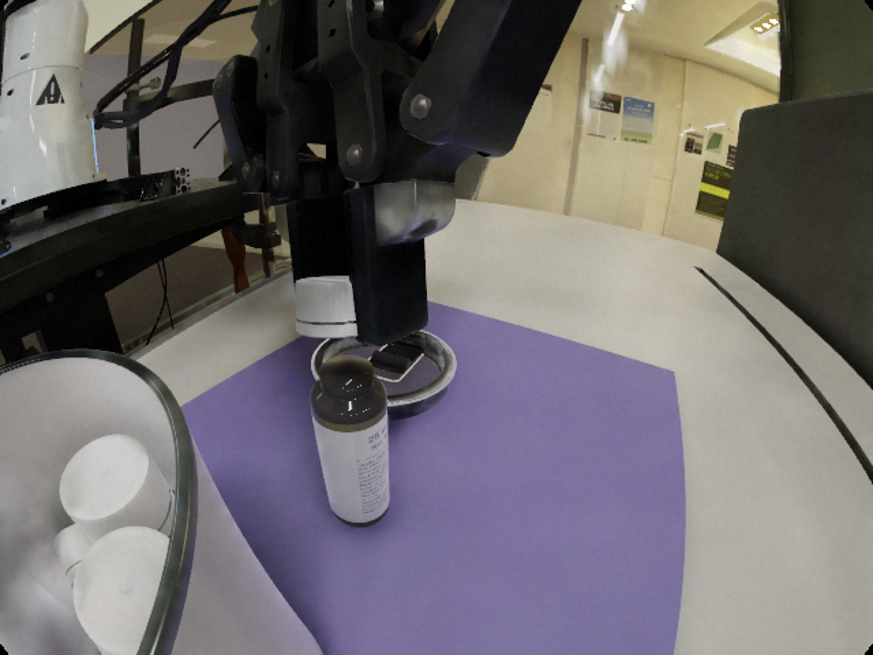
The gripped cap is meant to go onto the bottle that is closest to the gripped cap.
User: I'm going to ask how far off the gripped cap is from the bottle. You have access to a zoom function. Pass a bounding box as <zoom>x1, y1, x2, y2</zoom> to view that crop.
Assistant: <zoom>260, 220, 460, 420</zoom>
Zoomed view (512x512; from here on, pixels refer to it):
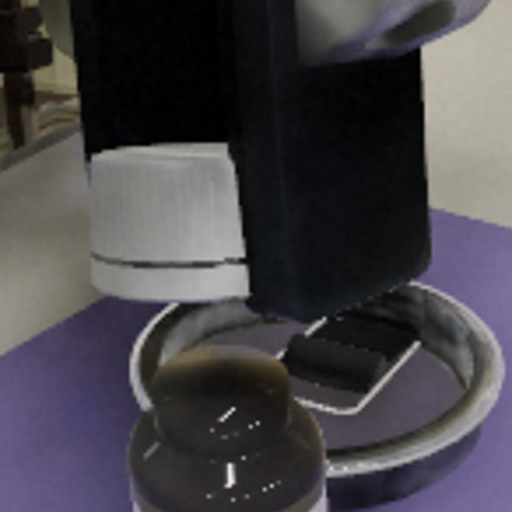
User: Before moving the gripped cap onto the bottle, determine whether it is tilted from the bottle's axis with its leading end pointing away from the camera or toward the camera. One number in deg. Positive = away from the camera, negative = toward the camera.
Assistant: -16
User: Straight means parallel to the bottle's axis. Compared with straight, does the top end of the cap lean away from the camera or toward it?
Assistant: away
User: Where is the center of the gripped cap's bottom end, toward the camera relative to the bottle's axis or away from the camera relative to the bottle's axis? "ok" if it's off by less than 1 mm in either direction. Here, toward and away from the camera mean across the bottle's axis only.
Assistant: Toward
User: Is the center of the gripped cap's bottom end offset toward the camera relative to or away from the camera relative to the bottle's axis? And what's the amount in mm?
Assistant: Toward, 2.6 mm
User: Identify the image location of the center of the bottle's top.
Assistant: [220, 381]
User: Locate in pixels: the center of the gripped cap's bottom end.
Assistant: [196, 279]
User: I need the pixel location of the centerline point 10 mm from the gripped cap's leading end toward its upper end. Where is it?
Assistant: [192, 183]
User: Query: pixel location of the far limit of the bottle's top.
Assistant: [216, 344]
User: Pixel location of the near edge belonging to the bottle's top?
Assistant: [224, 422]
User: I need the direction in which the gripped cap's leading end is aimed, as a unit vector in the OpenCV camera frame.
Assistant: [-0.01, 0.98, 0.21]
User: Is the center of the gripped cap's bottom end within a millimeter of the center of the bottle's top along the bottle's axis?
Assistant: No
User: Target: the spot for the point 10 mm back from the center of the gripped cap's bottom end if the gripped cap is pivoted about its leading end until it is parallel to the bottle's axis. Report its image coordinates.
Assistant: [190, 190]
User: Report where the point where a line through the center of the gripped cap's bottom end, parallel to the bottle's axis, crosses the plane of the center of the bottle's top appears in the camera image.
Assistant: [205, 395]
